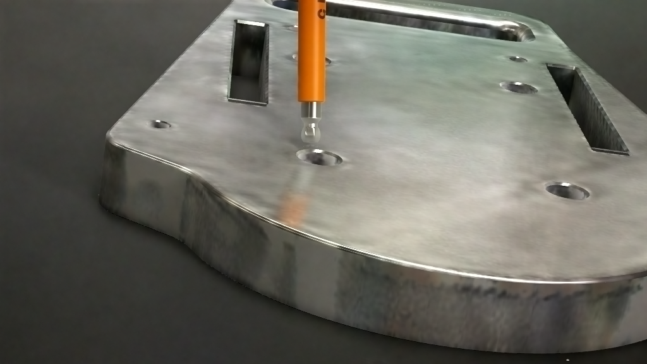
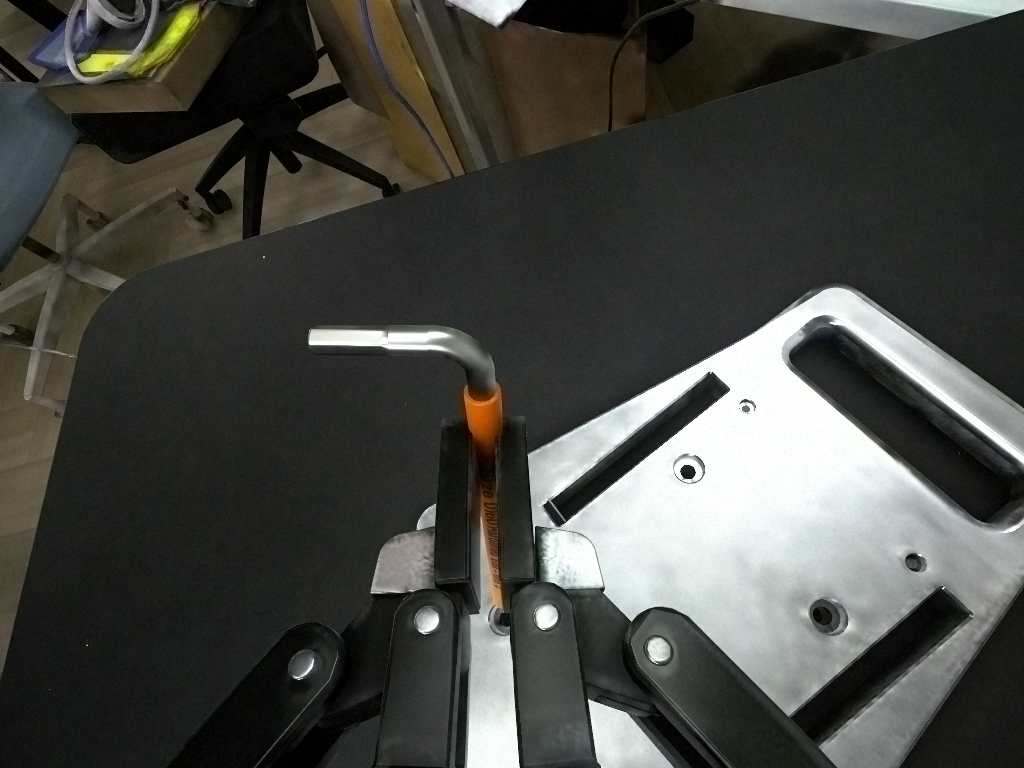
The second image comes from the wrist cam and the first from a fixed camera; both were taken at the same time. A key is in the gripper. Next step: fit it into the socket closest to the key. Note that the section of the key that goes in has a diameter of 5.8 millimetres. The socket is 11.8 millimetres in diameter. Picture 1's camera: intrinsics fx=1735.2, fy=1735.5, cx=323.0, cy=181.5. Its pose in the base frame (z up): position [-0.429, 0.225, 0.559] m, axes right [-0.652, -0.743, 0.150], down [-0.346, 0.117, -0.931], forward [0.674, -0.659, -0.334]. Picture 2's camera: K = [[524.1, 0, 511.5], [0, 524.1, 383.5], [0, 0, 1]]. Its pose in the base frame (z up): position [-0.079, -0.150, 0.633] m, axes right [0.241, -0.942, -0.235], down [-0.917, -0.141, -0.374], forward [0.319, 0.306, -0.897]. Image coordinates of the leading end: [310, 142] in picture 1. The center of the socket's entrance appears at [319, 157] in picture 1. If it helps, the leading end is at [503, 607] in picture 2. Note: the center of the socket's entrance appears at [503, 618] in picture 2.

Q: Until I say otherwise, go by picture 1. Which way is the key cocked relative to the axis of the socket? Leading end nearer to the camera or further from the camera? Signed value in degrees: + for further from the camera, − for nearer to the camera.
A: -19.5
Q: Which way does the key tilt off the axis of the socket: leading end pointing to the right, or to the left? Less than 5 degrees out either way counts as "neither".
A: Right
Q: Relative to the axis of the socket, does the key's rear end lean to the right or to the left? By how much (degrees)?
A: Left, 8.5 degrees
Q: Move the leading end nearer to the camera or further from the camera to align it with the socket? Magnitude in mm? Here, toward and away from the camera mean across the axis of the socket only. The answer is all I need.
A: Nearer, 3 mm
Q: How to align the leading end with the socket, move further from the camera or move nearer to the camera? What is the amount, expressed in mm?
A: Nearer, 3 mm
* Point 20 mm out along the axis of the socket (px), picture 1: [330, 89]
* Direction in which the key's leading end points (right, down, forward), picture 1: [-0.01, 1.00, 0.00]
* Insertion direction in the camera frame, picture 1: [-0.15, 0.93, 0.33]
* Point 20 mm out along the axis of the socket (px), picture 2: [490, 620]
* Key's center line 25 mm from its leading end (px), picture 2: [501, 586]
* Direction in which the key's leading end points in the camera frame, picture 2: [0.02, 0.64, 0.77]
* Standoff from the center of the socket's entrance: 3 mm
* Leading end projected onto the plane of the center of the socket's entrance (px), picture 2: [505, 607]
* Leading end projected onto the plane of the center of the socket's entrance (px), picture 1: [309, 152]
